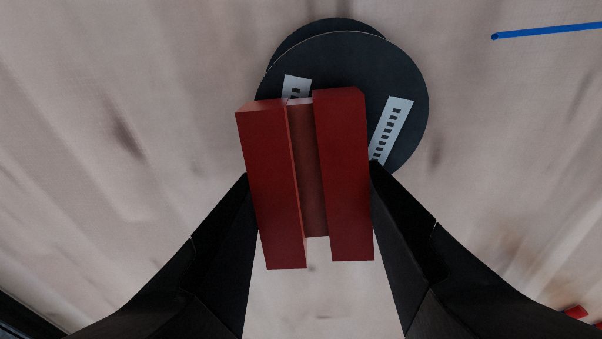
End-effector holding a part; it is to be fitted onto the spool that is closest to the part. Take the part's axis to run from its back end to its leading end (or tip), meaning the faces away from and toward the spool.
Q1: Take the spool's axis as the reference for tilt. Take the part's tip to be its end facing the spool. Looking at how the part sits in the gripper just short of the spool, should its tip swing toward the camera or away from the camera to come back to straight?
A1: Its tip should swing 11.1° toward the camera.
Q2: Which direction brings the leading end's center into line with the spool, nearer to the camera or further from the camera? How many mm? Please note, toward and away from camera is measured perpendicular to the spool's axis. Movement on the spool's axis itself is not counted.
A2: Nearer, 14.8 mm
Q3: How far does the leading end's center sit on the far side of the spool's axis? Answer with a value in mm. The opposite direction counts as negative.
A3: 14.8
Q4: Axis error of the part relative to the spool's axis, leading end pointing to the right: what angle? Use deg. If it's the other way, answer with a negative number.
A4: -0.6
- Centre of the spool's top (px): [338, 128]
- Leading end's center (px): [308, 174]
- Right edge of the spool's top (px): [429, 118]
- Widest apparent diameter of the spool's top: 181 px
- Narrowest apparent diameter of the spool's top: 159 px
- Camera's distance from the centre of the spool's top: 11.0 cm
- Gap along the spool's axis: 10.0 mm
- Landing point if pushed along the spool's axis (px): [307, 161]
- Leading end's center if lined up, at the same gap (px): [341, 140]
